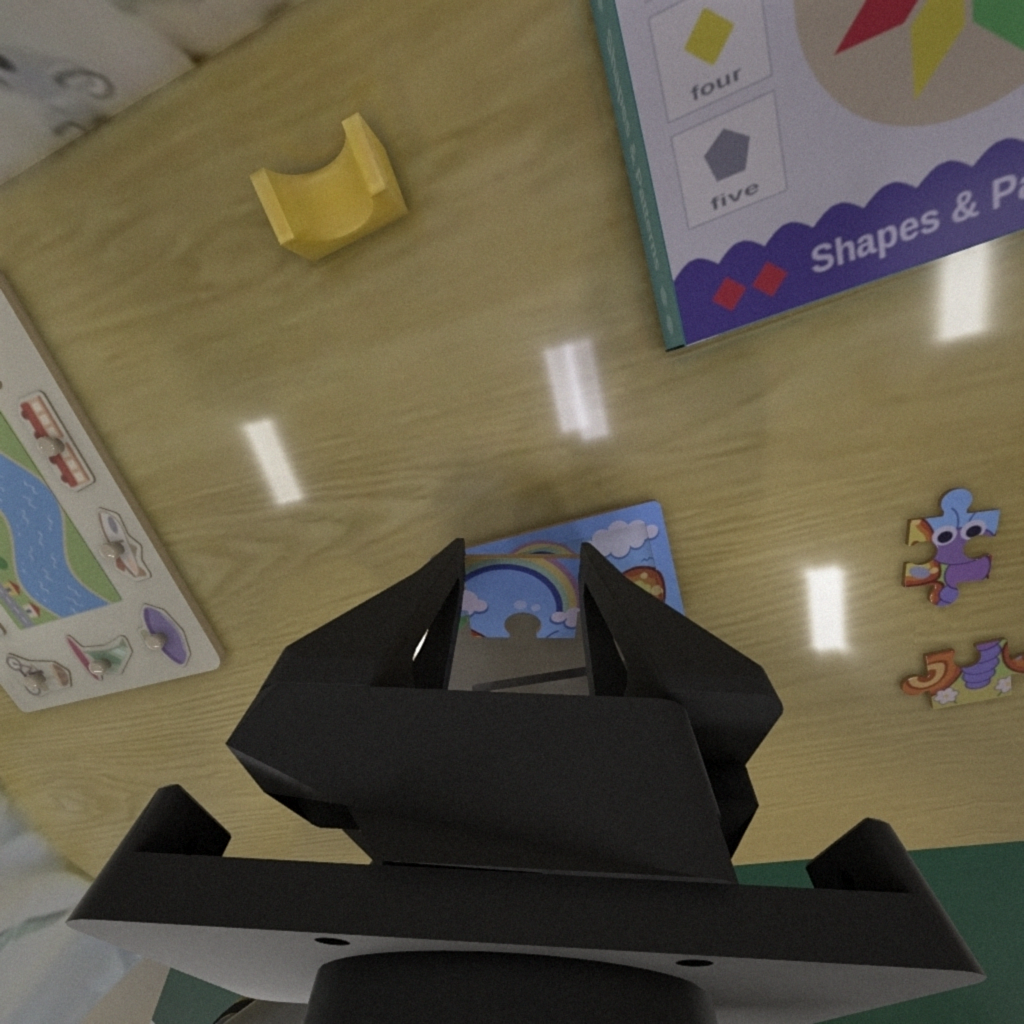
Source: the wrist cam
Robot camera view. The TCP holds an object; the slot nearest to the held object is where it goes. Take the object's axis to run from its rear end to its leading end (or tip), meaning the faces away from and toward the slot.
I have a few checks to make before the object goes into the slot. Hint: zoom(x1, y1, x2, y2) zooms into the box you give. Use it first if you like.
zoom(400, 510, 710, 820)
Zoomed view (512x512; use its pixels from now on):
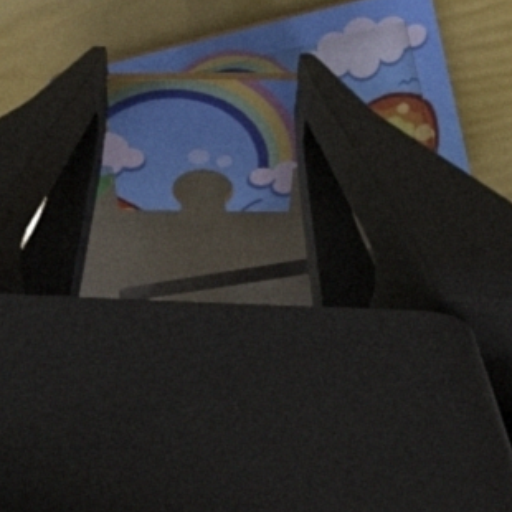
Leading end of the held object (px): [203, 207]
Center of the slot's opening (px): [249, 275]
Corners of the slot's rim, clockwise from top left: [120, 288], [390, 245], [394, 260], [118, 303]
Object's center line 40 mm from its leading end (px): [201, 84]
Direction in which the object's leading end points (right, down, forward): [0.03, 0.84, 0.55]
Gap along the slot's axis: 26.0 mm
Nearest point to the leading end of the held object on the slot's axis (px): [222, 213]
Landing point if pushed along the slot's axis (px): [231, 267]
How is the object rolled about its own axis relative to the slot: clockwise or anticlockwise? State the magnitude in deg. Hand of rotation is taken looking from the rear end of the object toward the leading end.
0°
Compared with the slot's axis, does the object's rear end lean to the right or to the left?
Right
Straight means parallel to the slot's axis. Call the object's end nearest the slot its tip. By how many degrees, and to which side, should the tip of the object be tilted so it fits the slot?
16° to the right
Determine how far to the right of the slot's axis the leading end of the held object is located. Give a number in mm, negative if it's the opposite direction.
-3.7
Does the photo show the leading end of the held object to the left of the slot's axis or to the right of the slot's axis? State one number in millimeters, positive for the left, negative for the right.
3.7
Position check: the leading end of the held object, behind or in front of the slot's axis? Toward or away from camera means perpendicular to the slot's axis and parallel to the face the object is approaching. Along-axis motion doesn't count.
Behind
